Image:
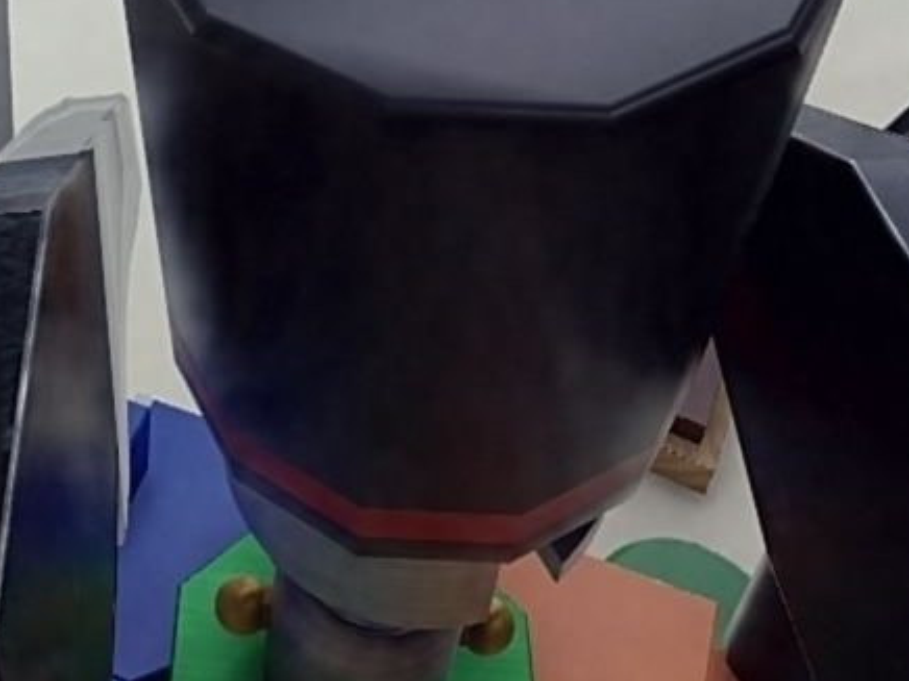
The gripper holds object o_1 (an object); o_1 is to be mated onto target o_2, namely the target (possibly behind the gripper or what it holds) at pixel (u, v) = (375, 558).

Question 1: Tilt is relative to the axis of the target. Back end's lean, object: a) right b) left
b

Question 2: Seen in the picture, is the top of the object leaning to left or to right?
left

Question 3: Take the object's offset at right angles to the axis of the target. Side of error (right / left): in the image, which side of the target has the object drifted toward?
Right

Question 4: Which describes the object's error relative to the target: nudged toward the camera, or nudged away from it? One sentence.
It's nudged away from the camera.

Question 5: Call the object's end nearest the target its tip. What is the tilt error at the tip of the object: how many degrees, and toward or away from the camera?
11° away from the camera

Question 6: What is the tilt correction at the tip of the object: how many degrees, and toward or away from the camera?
11° toward the camera
